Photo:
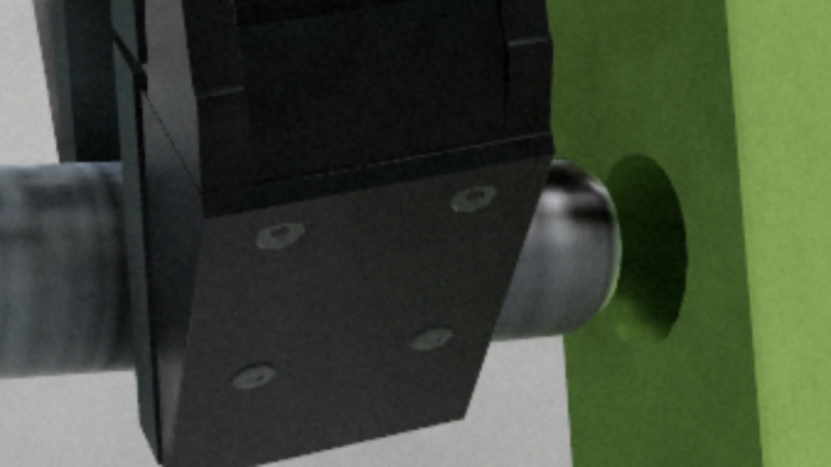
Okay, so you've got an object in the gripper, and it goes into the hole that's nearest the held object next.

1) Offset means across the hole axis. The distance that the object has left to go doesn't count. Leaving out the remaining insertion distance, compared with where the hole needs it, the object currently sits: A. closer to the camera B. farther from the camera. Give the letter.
A
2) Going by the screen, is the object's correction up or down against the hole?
The correction is down on the screen.
